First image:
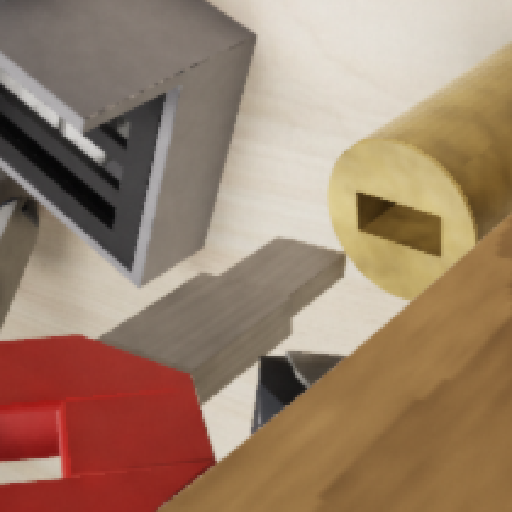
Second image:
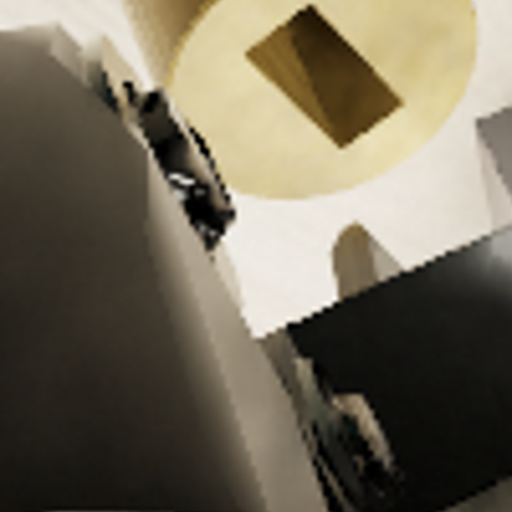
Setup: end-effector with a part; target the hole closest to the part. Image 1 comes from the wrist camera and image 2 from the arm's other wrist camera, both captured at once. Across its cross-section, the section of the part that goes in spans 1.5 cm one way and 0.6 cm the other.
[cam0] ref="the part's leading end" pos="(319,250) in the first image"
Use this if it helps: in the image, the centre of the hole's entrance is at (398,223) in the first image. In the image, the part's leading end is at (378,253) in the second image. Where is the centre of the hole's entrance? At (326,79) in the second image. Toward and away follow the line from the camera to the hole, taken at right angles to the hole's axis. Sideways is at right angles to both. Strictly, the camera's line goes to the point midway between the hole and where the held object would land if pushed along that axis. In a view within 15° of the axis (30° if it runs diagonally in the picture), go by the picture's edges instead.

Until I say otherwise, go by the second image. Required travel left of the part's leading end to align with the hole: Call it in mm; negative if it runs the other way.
-2
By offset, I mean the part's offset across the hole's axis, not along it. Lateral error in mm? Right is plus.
-2 mm
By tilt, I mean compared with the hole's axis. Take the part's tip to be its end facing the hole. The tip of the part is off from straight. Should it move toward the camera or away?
toward
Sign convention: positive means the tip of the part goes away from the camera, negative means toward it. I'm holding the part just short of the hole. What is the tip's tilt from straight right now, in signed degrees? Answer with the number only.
5
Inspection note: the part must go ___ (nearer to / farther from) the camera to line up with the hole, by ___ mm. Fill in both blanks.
Nearer to, 4 mm
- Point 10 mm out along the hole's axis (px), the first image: (362,251)
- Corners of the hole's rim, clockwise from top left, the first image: (356,190), (441,216), (441,257), (357,230)
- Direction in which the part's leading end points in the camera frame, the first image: [0.59, -0.28, 0.76]
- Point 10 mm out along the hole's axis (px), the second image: (363,160)
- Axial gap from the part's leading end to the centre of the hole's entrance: 17 mm
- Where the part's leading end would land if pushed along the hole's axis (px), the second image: (317,116)
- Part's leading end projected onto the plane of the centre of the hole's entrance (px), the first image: (383,203)
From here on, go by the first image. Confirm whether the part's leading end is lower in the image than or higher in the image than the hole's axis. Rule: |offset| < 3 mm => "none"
Higher
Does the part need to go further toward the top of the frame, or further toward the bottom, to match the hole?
Further toward the bottom
